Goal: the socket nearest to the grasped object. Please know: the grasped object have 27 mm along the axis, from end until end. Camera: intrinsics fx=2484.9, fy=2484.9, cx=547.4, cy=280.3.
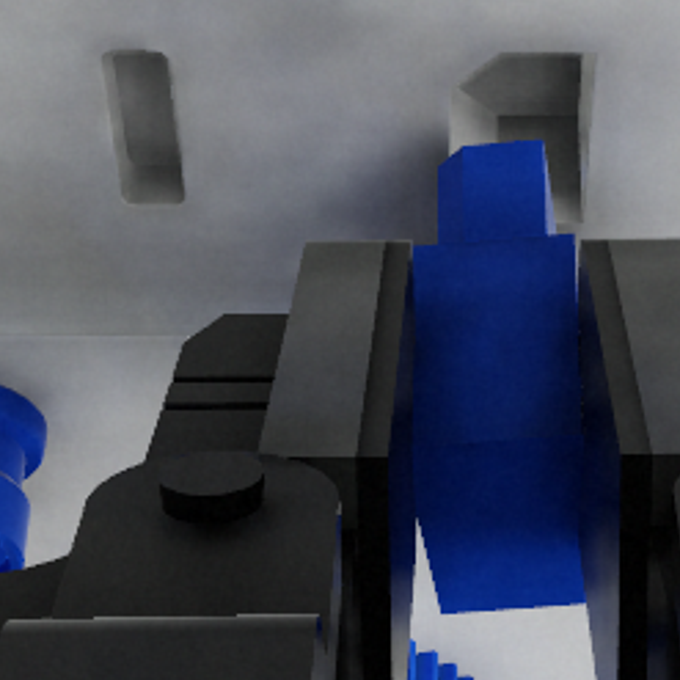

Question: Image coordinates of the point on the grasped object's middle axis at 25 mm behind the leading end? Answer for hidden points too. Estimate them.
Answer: (508, 507)
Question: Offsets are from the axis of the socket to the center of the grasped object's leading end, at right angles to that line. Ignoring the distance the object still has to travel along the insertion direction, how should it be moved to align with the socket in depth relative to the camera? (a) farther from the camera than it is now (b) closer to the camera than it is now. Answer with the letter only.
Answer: b
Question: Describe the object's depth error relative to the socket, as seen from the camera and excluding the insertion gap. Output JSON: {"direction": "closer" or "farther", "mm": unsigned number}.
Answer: {"direction": "farther", "mm": 3.7}
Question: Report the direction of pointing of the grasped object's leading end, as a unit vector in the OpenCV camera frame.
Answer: [-0.03, -0.79, 0.61]
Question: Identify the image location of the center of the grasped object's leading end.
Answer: (501, 217)
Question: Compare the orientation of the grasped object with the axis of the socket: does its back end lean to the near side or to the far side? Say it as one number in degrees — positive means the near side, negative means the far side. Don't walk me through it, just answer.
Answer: 0
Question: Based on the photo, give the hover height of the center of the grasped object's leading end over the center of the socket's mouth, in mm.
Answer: 4.0 mm
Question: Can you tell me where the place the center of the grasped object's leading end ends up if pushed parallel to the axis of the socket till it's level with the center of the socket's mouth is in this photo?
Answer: (500, 175)
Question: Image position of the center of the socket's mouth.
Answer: (520, 142)
